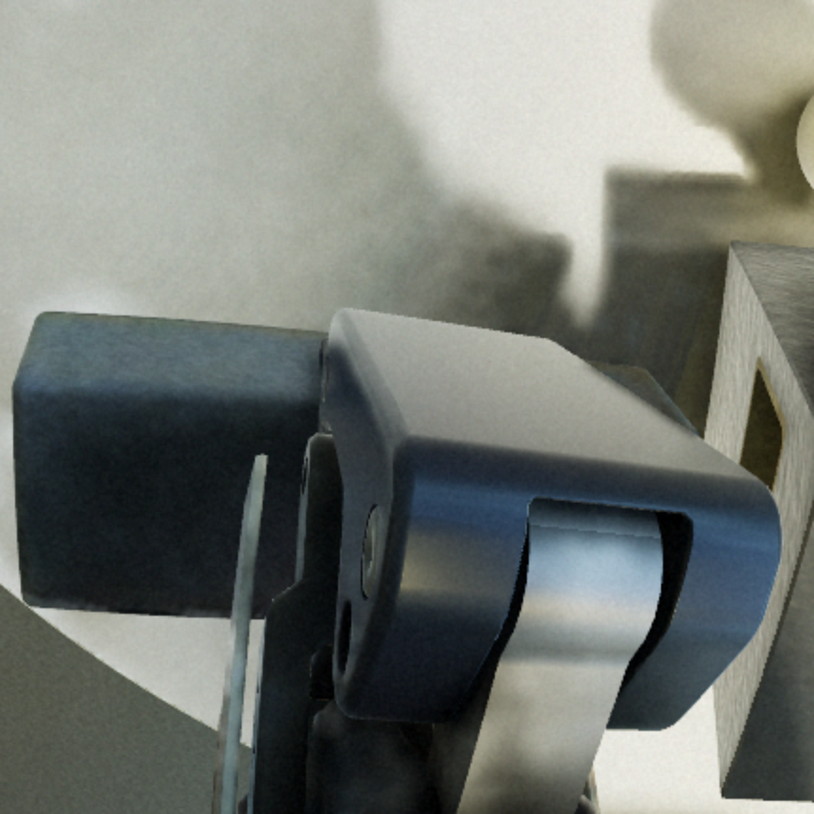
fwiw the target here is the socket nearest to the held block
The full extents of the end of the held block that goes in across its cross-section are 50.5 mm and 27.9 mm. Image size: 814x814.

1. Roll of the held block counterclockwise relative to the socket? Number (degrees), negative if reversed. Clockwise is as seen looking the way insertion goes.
-3
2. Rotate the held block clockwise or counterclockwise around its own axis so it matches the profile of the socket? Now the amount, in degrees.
3° counterclockwise
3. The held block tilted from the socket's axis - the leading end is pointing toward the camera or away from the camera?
away
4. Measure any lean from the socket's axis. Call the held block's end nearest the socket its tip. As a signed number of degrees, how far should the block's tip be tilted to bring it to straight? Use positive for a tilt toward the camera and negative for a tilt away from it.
+27°
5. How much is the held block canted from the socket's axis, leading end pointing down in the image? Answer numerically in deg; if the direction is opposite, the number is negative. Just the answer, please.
-1
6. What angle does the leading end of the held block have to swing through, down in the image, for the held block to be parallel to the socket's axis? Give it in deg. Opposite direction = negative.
1
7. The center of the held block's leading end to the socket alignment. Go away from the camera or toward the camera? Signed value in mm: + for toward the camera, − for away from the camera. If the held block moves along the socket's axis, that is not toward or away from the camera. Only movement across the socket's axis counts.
-0.5
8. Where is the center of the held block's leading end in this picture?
(635, 496)
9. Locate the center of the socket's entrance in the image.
(747, 508)
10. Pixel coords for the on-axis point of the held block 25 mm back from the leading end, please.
(532, 491)
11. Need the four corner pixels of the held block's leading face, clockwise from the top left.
(649, 366), (707, 436), (618, 622), (578, 543)
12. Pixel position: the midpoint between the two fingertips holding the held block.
(353, 465)
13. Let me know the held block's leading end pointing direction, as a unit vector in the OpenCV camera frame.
[0.97, 0.06, 0.23]
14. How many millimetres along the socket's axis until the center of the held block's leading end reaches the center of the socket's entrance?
25.4 mm
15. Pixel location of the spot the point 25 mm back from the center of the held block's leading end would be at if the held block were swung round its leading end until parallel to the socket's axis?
(522, 487)
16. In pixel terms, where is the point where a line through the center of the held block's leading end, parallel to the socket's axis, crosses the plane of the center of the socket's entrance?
(748, 505)
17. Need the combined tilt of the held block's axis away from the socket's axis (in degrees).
27
